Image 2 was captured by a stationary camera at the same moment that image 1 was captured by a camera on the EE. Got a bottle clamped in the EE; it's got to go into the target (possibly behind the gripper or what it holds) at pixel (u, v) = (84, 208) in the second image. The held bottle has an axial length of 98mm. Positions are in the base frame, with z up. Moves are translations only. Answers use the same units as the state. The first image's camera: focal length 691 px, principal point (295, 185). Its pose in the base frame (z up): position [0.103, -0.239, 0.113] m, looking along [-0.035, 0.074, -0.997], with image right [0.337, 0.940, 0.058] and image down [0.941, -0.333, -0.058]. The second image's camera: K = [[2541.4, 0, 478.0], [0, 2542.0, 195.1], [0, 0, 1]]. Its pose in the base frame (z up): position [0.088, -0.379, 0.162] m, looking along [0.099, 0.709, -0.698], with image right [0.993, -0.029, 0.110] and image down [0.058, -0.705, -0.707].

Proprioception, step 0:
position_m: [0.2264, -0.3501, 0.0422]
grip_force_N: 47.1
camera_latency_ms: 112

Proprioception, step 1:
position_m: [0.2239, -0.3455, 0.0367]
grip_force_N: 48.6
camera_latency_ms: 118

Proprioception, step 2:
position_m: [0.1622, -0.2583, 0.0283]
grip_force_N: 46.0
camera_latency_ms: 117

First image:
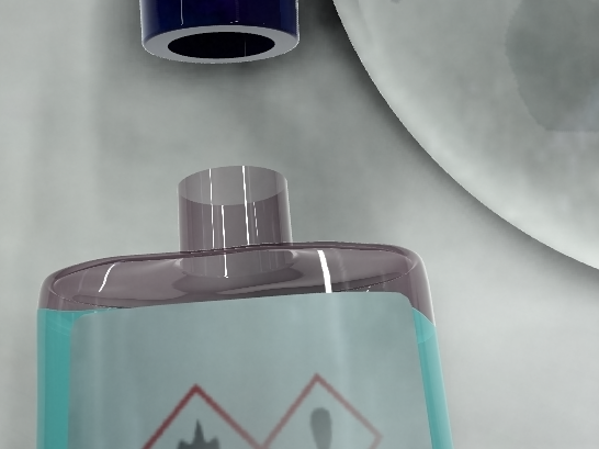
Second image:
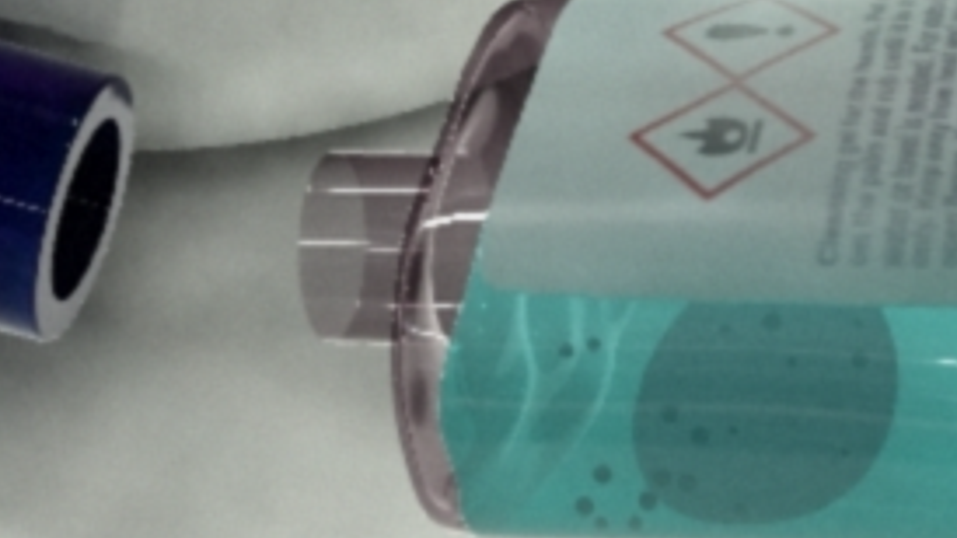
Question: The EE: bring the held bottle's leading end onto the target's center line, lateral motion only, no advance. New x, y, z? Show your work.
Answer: Now at [0.1622, -0.2583, 0.0283]
Move by [-0.0001, -0.0003, -0.0026]
x: 0.1622 - 0.0001 = 0.1621
y: -0.2583 - 0.0003 = -0.2586
z: 0.0283 - 0.0026 = 0.0257
Answer: [0.1621, -0.2586, 0.0257]
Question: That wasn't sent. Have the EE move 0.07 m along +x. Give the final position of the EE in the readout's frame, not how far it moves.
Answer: [0.2322, -0.2583, 0.0283]
